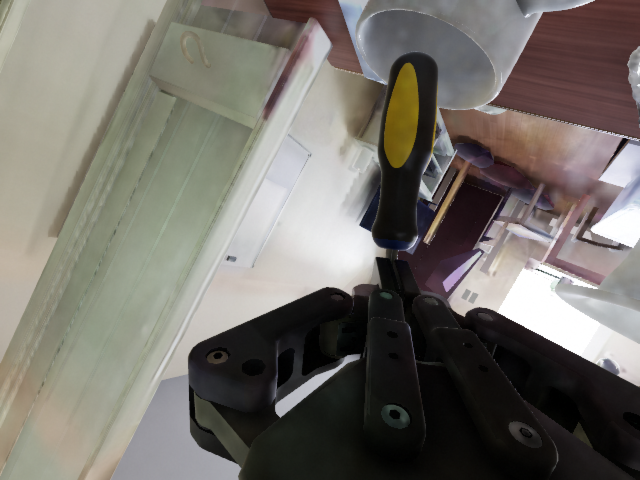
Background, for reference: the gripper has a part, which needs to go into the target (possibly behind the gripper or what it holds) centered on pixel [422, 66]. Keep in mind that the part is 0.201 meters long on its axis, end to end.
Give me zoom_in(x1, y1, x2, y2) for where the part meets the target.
zoom_in(310, 0, 580, 270)
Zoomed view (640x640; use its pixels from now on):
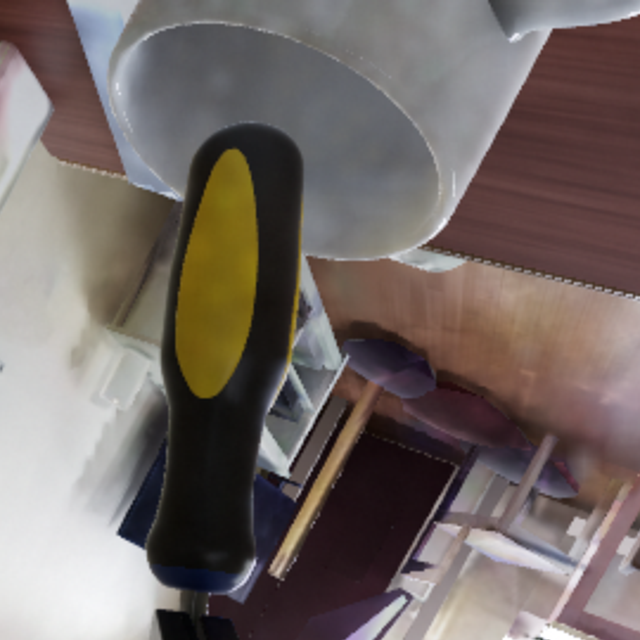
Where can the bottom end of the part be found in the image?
(249, 139)
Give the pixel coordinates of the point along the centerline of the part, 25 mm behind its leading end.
(235, 253)
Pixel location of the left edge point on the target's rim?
(117, 80)
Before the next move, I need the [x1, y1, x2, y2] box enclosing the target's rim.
[118, 26, 438, 254]
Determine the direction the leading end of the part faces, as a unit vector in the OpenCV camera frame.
[0.12, -0.99, 0.02]
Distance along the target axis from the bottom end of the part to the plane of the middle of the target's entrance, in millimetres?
2.2 mm
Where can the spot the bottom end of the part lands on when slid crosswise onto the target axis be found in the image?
(262, 167)
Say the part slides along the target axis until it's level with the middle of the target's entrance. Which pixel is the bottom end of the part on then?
(254, 130)
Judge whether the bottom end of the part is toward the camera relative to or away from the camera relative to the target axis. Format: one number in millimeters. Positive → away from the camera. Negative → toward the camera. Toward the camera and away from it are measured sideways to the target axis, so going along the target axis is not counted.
-7.3
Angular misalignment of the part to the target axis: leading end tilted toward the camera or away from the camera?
away
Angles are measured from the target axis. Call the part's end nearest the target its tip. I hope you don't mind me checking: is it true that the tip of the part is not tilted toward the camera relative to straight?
Yes
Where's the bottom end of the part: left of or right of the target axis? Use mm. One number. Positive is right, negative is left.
-5.5
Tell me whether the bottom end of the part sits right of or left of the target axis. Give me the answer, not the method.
left
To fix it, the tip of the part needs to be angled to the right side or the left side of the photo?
It needs to be angled to the right side.
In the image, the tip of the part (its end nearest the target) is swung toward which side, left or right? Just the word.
left
